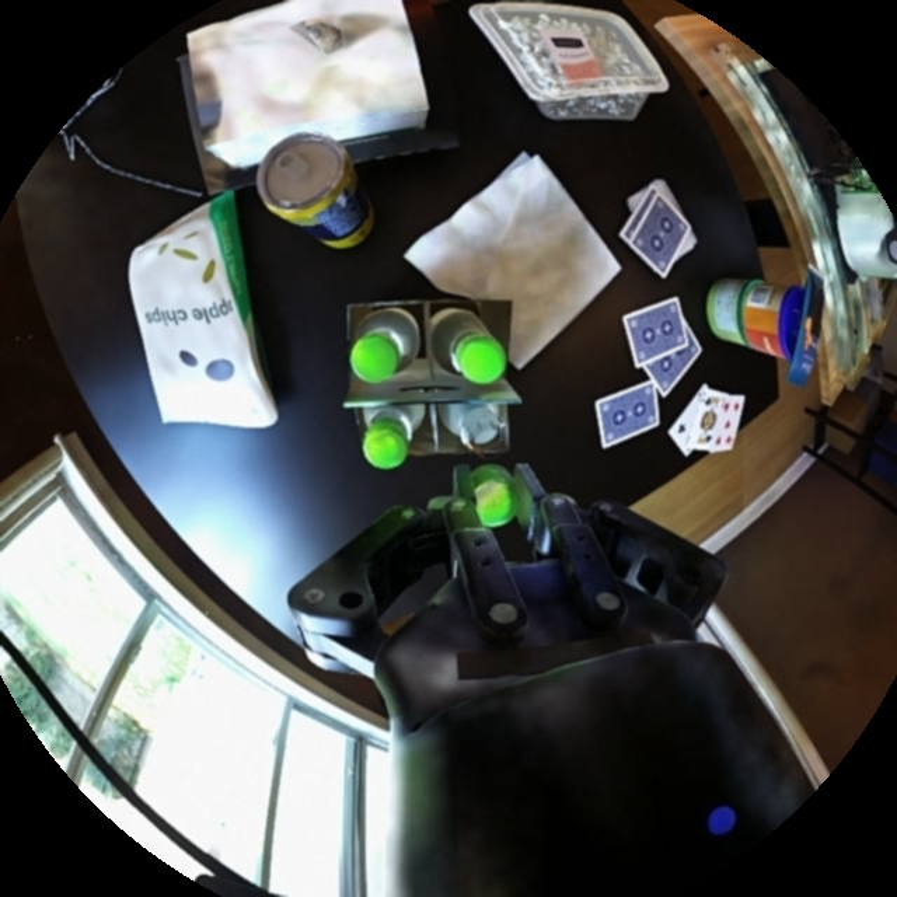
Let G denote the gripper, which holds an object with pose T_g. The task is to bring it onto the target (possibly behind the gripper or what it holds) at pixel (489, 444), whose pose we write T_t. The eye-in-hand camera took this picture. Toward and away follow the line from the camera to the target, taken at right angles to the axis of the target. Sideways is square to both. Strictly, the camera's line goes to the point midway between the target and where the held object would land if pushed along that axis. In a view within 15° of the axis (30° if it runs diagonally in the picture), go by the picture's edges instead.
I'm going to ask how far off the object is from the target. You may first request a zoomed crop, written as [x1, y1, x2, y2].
[390, 380, 540, 530]
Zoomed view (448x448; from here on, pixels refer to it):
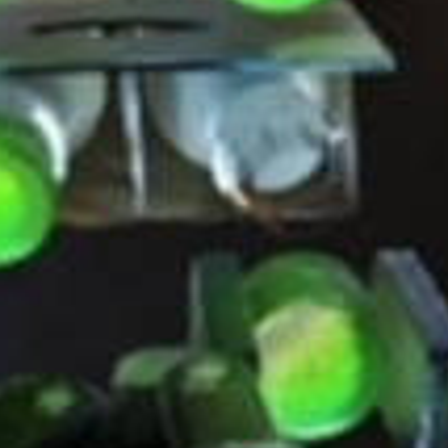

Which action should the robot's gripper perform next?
Swing the object's back end 4° away from the camera, pivoting on its leading end. Move the object 10.1 mm right and 6.3 mm toward the camera. Then push it straight on.

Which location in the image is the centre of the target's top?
(299,193)

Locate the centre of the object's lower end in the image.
(295,322)

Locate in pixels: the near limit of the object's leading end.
(267,259)

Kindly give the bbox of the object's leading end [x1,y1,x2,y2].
[220, 252, 369, 388]

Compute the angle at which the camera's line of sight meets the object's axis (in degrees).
29°

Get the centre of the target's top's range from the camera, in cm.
20.0 cm

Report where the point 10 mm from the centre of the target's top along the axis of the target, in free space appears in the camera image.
(310,214)

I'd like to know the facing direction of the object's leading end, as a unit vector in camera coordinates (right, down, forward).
[-0.07, -0.34, 0.94]

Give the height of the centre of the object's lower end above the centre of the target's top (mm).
31.8 mm

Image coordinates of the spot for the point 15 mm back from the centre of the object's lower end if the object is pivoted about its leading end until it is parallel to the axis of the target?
(314,370)

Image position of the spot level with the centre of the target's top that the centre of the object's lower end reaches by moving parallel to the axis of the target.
(264,240)

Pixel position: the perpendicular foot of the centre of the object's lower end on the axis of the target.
(338,269)
